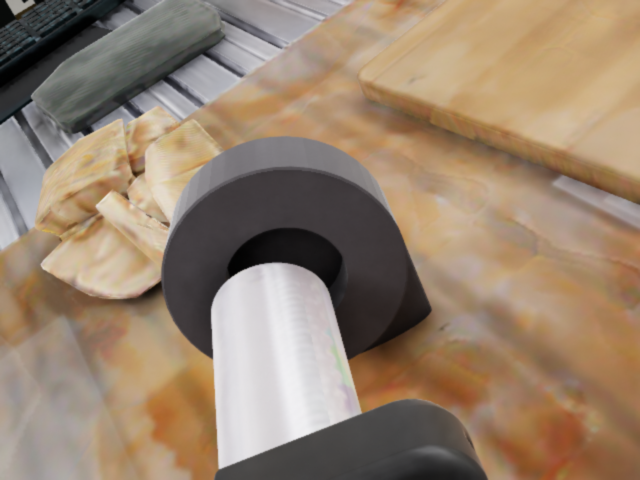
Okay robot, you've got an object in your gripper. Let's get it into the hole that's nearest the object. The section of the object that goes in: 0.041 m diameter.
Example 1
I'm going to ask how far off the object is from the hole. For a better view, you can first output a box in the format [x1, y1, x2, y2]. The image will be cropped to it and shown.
[70, 90, 430, 450]
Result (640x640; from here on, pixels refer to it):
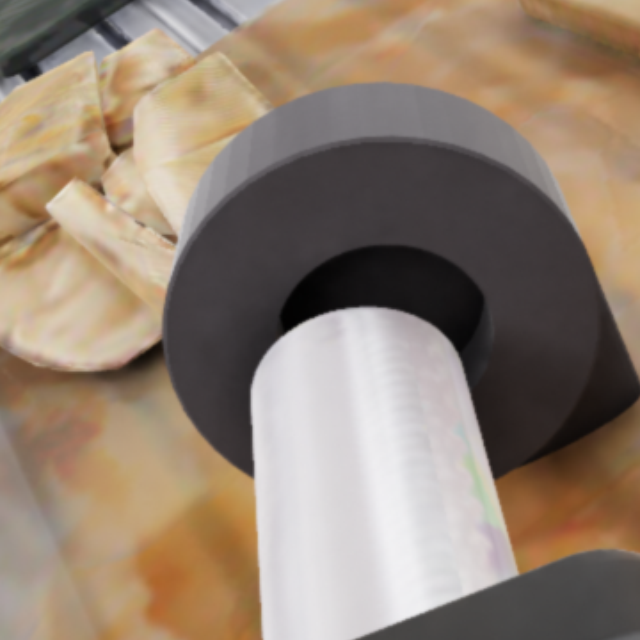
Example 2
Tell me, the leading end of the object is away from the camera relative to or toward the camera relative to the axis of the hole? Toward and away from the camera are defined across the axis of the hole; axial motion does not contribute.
Away
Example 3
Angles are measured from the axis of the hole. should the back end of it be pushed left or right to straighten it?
left
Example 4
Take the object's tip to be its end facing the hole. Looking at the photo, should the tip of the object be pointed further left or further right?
It should be pointed further right.
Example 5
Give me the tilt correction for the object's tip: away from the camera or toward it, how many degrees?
Away from the camera, 8°
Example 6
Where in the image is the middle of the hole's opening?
[385, 341]
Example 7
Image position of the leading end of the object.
[358, 387]
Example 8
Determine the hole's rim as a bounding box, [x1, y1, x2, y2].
[275, 244, 493, 429]
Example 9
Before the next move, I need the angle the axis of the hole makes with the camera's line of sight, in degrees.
32
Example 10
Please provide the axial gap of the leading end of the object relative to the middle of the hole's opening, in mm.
7
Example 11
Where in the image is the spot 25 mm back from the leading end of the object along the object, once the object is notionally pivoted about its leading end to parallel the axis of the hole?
[362, 468]
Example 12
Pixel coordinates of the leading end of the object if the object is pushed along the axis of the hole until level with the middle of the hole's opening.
[357, 368]
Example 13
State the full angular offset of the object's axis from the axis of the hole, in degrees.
9
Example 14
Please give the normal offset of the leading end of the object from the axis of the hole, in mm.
8
